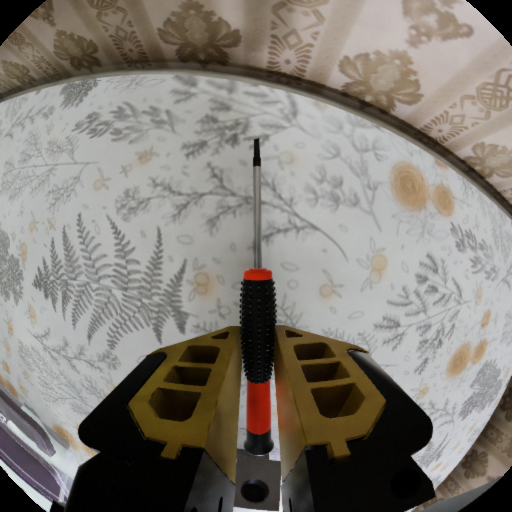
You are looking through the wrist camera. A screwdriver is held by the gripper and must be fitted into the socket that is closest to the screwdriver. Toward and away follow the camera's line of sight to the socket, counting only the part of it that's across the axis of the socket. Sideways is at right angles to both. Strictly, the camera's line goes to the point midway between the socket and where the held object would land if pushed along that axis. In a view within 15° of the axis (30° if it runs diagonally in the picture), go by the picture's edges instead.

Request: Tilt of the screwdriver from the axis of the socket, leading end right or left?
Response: right
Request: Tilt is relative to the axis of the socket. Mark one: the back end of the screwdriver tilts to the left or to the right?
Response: left
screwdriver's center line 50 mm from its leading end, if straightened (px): x=282, y=390
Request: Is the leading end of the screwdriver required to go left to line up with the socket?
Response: no
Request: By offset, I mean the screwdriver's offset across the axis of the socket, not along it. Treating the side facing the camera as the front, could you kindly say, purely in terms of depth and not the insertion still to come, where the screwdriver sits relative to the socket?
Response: Behind it
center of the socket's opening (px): x=255, y=490
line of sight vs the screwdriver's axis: 38.4 degrees
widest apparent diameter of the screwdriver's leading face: 30 px
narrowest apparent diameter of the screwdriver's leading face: 21 px
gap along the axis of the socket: 37 mm
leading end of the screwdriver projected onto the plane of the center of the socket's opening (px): x=248, y=468
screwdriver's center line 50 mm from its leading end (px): x=258, y=373
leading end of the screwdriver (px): x=258, y=446
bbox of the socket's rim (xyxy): [240, 479, 269, 502]
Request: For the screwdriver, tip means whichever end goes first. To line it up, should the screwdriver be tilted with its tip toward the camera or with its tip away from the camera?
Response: Tilt it 6.3° with its tip away from the camera.
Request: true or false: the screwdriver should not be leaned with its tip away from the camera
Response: false
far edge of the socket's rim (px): x=261, y=480
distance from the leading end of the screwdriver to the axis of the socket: 17 mm
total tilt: 15.9 degrees
